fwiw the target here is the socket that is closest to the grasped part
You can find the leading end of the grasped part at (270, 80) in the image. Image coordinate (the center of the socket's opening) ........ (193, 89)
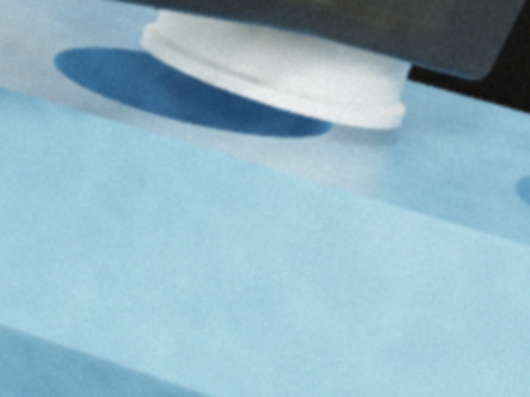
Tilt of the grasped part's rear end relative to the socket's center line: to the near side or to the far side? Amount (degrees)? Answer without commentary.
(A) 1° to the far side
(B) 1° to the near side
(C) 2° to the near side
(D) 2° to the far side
D

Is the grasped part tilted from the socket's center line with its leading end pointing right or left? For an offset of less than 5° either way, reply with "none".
none

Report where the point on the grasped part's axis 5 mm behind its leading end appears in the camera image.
(283, 39)

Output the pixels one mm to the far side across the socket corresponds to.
1.8

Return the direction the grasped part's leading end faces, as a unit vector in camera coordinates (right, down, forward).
[-0.28, 0.91, 0.30]

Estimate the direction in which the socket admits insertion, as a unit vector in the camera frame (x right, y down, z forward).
[-0.21, 0.92, 0.32]

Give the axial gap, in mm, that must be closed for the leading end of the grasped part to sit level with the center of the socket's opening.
3.7 mm

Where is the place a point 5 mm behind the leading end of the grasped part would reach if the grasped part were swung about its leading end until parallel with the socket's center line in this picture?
(281, 39)

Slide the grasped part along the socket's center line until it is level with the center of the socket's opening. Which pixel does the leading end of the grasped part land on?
(262, 109)

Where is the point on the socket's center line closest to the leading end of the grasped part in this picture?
(200, 60)
